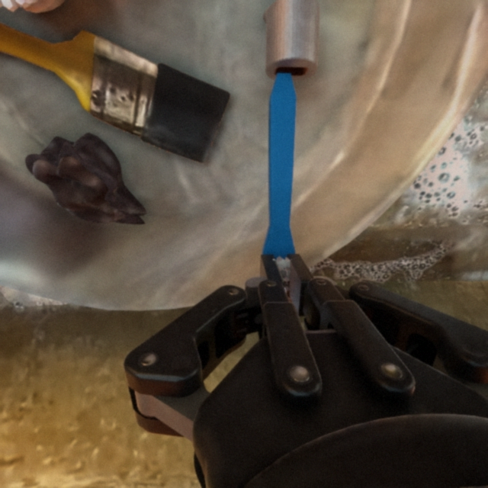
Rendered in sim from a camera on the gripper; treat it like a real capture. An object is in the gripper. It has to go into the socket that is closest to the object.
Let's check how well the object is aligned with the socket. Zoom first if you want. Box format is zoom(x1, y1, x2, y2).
zoom(210, 60, 370, 220)
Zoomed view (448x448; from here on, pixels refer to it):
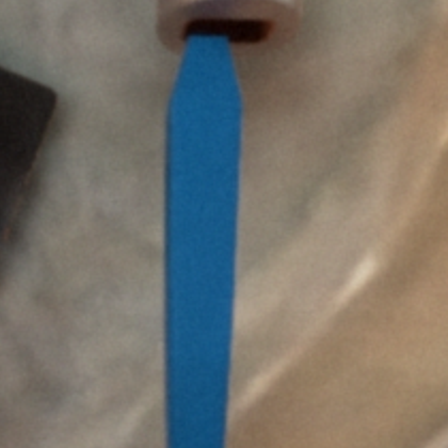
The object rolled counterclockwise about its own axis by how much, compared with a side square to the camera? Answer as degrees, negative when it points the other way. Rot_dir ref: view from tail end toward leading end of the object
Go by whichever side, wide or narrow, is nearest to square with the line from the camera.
-10
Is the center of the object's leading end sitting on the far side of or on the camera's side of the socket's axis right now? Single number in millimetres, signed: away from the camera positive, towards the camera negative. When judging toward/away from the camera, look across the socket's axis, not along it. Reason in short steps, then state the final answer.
Leading end at [205, 41], socket at [227, 31]
Gap along the axis ≈ 2.6 mm
Pushed straight in, it lands at [205, 27]
Its miss has a component of 4.8 px towards the camera
Scale that way ≈ 2.18 px/mm
Offset = 4.8 / 2.18 = 2.2 mm
=> -2.2
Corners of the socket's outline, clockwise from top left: [189, 18], [275, 20], [262, 43], [182, 41]
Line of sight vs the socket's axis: 67°
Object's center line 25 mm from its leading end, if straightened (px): [201, 168]
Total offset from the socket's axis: 5.0 mm
